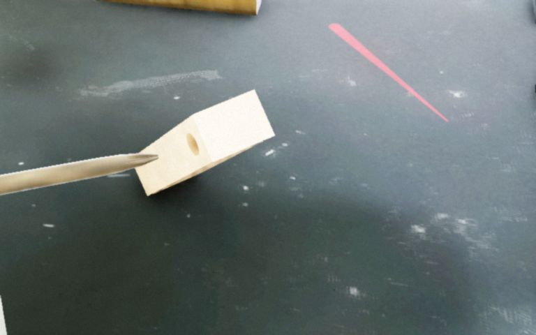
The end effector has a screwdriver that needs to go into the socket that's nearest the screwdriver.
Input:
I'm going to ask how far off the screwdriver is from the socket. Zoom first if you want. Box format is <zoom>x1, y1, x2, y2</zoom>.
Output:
<zoom>80, 80, 250, 250</zoom>
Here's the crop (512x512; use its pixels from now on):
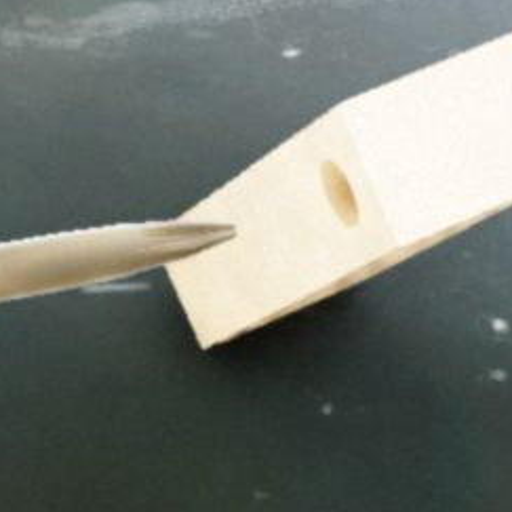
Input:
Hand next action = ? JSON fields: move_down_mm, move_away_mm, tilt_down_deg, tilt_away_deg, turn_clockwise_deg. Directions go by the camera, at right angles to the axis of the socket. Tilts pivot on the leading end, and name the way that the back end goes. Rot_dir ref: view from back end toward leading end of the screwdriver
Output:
{"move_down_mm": 0.8, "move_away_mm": -0.2, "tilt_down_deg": 12, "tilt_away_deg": 2, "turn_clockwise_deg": 0}
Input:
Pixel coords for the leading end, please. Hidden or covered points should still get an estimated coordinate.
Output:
(235, 230)
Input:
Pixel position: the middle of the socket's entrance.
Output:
(339, 193)
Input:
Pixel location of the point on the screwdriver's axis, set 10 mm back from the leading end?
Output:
(149, 245)
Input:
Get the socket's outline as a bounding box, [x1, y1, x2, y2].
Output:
[320, 159, 358, 228]
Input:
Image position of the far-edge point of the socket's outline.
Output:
(327, 198)
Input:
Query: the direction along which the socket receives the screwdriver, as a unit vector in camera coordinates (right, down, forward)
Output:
[0.83, -0.37, 0.41]
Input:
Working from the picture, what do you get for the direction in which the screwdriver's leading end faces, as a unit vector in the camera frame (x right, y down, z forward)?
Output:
[0.88, -0.17, 0.44]
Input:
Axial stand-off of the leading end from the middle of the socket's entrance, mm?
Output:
13 mm
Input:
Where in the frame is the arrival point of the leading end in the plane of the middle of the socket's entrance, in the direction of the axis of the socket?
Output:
(336, 187)
